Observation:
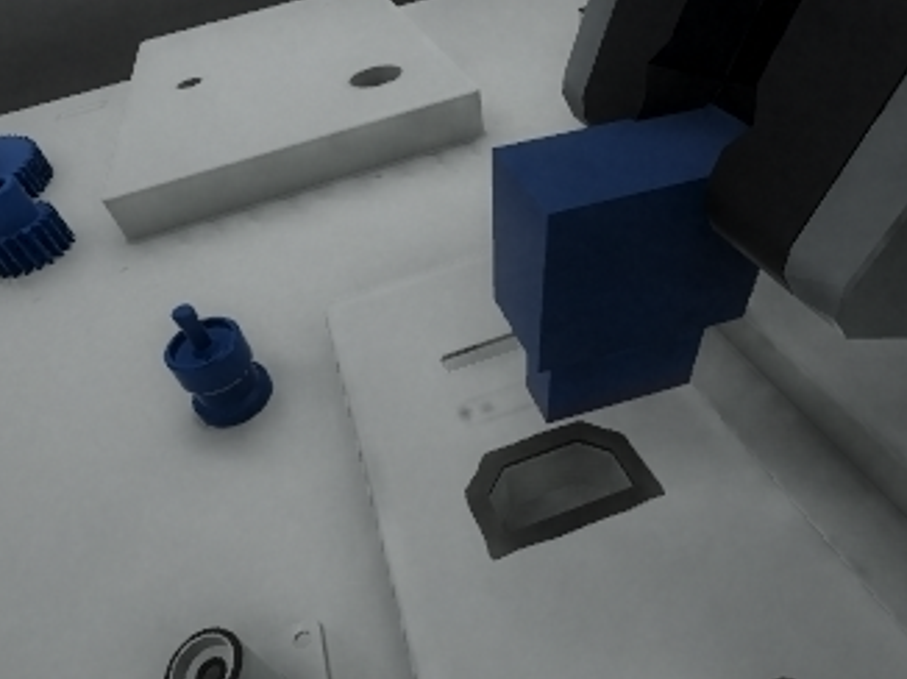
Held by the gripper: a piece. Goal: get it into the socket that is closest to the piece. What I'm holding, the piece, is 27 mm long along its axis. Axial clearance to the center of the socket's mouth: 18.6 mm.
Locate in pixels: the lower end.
(602, 379)
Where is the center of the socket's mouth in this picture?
(554, 479)
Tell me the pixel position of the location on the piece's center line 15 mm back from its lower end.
(619, 269)
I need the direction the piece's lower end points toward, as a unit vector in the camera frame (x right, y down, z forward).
[0.07, 0.72, 0.69]
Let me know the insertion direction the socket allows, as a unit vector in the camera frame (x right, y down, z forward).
[0.16, 0.69, 0.71]
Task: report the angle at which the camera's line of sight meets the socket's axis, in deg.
32.3°
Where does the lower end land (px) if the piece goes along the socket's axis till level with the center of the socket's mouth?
(599, 470)
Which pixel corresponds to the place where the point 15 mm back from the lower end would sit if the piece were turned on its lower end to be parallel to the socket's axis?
(605, 274)
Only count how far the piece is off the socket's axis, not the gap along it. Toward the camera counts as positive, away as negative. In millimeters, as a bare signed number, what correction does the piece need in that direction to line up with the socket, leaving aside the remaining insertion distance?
2
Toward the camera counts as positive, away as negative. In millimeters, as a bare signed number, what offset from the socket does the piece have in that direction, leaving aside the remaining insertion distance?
-2
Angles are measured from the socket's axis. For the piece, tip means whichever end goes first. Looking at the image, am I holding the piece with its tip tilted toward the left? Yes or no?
Yes
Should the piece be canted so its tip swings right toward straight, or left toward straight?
Right
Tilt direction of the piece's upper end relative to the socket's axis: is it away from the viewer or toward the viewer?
away
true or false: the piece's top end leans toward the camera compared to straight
false
